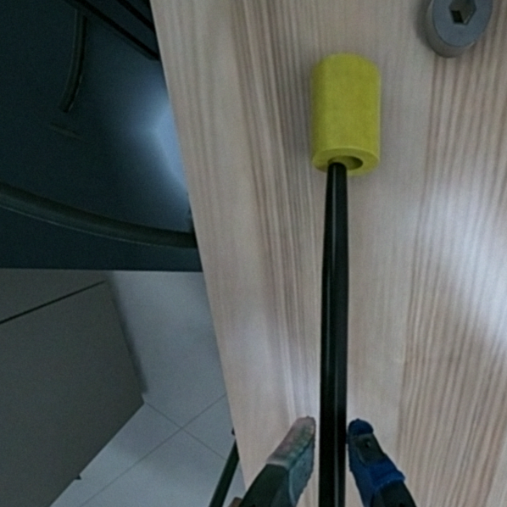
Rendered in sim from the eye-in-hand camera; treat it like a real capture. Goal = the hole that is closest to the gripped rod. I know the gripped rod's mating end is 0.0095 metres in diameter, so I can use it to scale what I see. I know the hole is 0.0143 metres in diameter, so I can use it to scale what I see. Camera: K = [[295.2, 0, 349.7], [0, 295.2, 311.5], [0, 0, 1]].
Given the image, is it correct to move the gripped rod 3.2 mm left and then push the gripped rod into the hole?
No. That move goes the wrong way. Tilt the gripped rod's tail end 3.2 degrees to the far side, pivoting on its leading end. Move the gripped rod 3.2 mm right. Then push it straight in.
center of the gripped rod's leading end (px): x=337, y=163
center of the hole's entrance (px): x=345, y=163
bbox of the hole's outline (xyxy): [327, 155, 363, 170]
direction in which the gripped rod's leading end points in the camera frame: [0.02, -1.00, -0.03]
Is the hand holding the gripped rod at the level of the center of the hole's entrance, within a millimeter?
yes
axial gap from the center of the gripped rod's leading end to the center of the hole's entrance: 0.3 mm
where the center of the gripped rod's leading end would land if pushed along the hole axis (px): x=337, y=163
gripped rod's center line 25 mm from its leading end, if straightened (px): x=337, y=228
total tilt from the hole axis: 3.3 degrees
